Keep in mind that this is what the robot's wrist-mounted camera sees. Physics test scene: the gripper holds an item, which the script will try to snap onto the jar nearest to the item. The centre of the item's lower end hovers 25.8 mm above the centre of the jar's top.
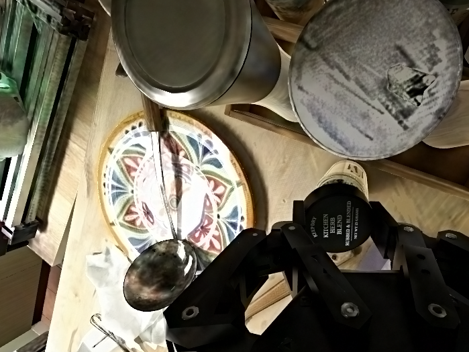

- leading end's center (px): [334, 213]
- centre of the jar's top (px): [338, 203]
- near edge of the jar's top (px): [346, 177]
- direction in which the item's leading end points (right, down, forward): [0.00, -0.46, 0.89]
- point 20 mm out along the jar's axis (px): [335, 211]
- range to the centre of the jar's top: 19.7 cm
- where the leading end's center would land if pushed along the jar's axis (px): [338, 203]
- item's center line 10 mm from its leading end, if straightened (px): [333, 218]
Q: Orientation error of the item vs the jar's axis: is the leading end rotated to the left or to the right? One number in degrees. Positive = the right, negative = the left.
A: -18
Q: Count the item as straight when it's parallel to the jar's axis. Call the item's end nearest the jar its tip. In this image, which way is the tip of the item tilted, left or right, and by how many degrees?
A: Left, 18 degrees
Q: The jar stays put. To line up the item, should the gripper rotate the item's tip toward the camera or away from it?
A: Rotate the tip 11° away from the camera.
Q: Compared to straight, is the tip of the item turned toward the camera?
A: Yes
